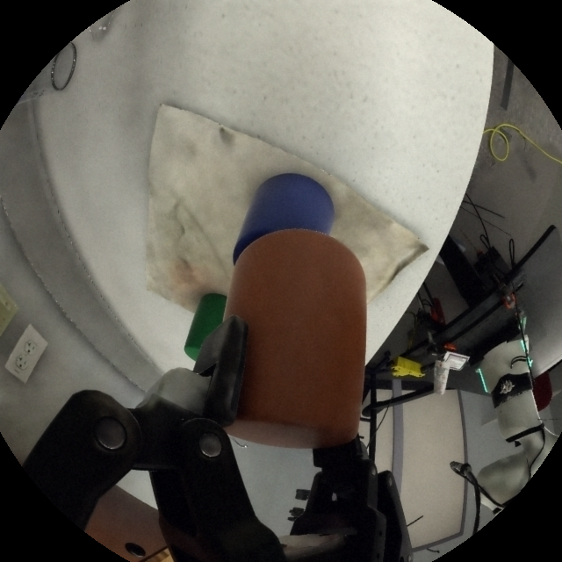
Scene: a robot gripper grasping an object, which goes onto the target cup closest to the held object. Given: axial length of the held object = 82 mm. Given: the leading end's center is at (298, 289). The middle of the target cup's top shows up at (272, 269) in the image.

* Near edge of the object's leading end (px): (317, 230)
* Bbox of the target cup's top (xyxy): [232, 232, 314, 298]
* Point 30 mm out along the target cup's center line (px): (259, 305)
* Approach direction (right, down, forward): [0.19, -0.67, 0.72]
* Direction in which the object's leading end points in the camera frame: [0.12, -0.62, 0.77]
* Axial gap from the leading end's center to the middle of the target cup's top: 11 mm
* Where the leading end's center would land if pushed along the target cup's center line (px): (300, 277)

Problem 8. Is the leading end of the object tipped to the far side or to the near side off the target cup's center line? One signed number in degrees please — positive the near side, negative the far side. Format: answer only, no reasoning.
-4

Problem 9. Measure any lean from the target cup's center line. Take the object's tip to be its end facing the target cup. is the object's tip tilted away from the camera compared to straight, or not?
yes

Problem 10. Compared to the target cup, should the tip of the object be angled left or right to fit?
Right.

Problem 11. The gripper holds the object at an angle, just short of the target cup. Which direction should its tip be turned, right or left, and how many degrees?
Right, 3 degrees

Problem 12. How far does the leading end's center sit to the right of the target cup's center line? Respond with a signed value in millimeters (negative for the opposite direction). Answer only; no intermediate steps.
18

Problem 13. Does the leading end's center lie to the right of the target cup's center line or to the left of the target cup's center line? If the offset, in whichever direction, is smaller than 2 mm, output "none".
Right
